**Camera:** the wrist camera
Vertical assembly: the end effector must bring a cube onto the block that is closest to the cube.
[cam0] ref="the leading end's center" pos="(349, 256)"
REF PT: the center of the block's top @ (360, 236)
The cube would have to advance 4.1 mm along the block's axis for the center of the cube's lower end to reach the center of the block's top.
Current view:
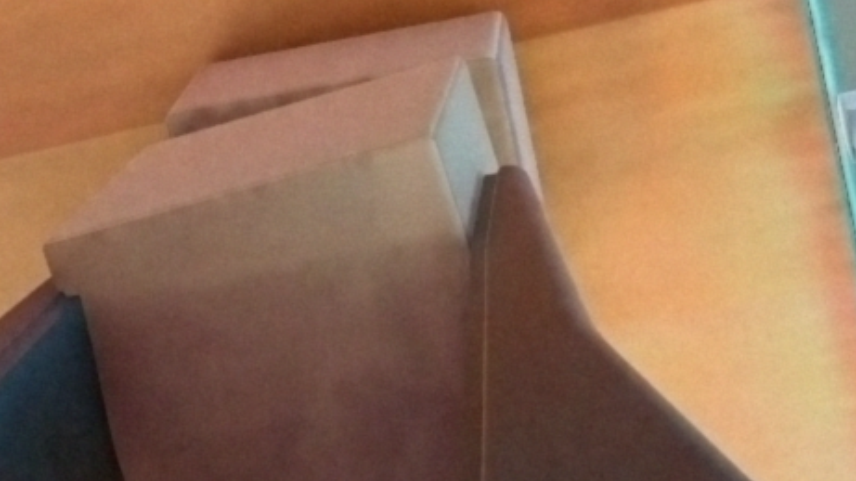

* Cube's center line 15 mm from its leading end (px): (324, 314)
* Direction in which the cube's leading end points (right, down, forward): [0.22, -0.21, 0.95]
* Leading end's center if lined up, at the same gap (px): (355, 254)
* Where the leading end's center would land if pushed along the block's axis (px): (355, 238)
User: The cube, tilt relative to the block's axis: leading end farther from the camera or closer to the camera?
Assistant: Farther
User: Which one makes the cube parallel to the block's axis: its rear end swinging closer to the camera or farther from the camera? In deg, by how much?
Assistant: 5° farther
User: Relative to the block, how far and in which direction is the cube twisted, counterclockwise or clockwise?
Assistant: It's twisted 6° counterclockwise.
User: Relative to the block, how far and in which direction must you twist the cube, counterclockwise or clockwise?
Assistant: Twist it 6° clockwise.
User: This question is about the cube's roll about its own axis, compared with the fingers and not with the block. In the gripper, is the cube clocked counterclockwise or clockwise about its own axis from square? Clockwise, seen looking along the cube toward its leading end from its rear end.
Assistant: Counterclockwise
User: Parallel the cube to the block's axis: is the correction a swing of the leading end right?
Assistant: No
